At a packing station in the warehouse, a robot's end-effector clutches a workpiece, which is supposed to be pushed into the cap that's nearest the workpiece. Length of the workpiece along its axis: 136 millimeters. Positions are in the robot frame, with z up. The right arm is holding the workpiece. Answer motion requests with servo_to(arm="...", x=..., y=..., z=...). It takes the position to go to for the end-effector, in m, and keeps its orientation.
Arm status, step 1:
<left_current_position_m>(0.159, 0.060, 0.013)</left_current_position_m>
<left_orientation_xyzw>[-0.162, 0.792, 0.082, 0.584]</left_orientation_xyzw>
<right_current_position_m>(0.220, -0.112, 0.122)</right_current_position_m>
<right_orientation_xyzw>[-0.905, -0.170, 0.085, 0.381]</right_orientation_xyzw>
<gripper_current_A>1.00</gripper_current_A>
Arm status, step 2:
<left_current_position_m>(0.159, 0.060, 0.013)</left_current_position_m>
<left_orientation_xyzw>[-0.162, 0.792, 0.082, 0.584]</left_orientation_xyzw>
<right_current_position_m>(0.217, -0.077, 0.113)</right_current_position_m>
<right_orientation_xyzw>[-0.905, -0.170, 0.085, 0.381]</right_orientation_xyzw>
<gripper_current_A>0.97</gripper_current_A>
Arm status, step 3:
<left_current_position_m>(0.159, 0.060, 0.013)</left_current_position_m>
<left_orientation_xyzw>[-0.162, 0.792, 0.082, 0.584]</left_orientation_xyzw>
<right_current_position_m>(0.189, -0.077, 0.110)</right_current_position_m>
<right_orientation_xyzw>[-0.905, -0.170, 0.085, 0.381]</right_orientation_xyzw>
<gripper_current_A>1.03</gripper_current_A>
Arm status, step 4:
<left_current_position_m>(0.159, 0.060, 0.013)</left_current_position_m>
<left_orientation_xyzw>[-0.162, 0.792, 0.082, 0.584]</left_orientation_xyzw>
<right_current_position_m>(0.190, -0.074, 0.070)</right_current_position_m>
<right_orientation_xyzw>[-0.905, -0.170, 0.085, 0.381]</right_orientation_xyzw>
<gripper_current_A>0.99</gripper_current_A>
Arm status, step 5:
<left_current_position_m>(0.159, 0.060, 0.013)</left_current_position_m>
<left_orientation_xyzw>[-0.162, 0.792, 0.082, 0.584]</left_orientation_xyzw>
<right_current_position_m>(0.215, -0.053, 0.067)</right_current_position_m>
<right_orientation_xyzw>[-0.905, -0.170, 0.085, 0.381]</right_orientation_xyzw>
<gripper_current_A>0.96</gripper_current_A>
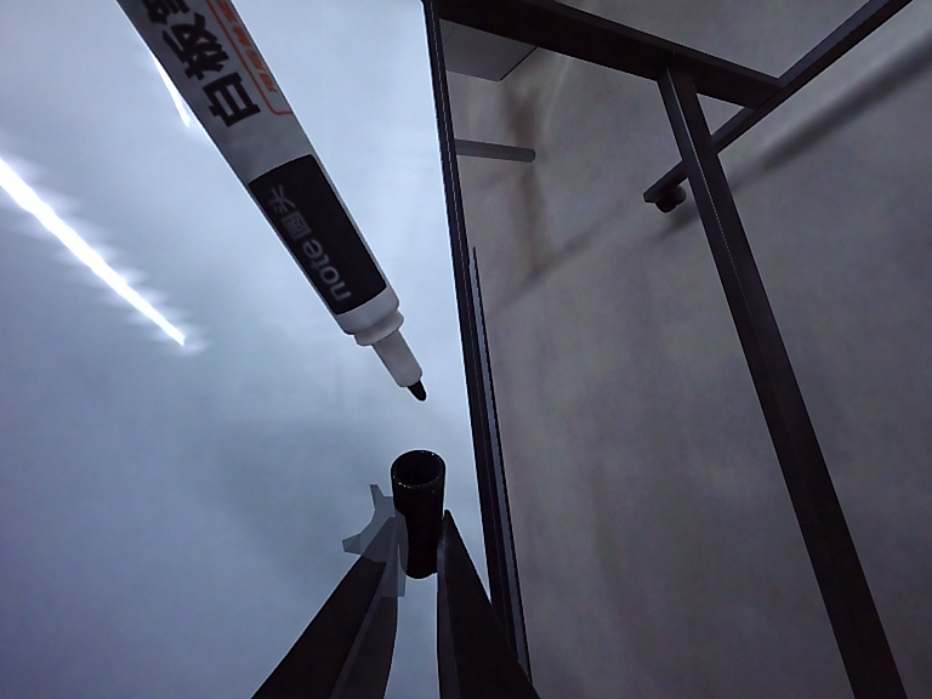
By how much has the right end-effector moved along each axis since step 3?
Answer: (0.026, 0.024, -0.043)
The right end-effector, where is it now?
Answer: (0.215, -0.053, 0.067)
